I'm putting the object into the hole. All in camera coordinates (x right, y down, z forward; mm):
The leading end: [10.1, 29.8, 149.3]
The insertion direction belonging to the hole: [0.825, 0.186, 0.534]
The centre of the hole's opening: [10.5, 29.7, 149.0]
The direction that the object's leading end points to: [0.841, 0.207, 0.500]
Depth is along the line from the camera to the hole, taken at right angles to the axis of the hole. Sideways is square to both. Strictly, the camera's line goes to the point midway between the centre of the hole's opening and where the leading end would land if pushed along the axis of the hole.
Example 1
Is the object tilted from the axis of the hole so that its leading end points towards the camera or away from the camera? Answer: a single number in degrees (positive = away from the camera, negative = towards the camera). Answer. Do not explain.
-2.0

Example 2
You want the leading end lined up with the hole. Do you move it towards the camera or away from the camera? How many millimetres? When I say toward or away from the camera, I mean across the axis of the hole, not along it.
0.5 mm towards

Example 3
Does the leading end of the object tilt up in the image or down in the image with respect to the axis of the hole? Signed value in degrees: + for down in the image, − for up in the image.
1.4

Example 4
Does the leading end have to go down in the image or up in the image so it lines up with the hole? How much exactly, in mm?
0.1 mm up
